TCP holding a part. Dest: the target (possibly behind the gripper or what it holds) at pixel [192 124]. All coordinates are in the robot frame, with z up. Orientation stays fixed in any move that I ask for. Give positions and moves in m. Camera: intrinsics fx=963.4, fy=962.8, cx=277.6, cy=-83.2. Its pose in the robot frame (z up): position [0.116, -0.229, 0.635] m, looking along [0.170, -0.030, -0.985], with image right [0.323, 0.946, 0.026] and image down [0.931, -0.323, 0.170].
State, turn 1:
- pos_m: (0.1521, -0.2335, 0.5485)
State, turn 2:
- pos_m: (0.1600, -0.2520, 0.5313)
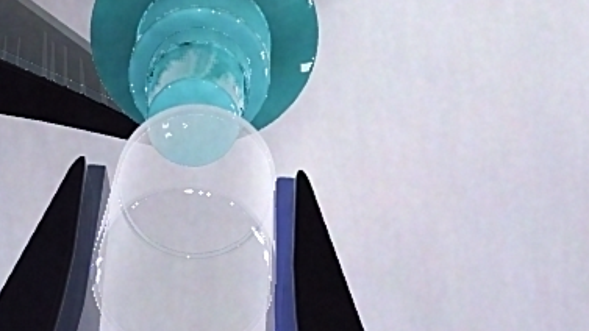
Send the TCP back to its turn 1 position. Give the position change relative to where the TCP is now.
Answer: (-0.0079, 0.0185, 0.0172)
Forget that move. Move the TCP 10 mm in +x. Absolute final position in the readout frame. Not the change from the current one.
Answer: (0.1700, -0.2520, 0.5313)
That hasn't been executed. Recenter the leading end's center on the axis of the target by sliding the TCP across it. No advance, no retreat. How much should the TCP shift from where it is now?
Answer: (0.0015, -0.0026, 0.0000)
